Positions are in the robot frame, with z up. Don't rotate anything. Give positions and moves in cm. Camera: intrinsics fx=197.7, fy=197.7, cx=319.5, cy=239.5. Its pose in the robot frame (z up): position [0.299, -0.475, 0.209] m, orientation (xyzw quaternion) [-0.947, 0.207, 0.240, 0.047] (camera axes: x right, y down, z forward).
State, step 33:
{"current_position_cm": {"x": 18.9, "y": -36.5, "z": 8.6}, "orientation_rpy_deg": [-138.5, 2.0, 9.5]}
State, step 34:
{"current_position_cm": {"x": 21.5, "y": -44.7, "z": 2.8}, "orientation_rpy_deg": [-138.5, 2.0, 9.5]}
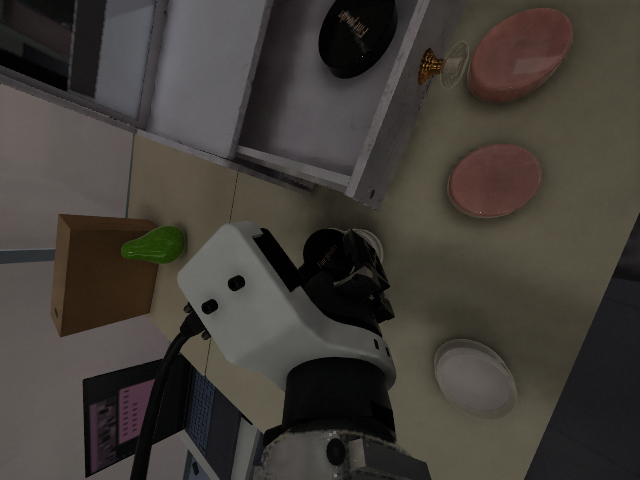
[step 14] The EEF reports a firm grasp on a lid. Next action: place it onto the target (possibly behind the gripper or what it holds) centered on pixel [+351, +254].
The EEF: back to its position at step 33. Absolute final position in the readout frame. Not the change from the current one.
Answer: {"x": 18.9, "y": -36.5, "z": 8.6}

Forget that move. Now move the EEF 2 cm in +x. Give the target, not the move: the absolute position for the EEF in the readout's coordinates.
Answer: {"x": 23.5, "y": -44.7, "z": 2.8}

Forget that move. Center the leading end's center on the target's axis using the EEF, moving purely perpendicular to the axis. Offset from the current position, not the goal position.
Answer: {"x": 1.7, "y": -0.9, "z": 0.0}
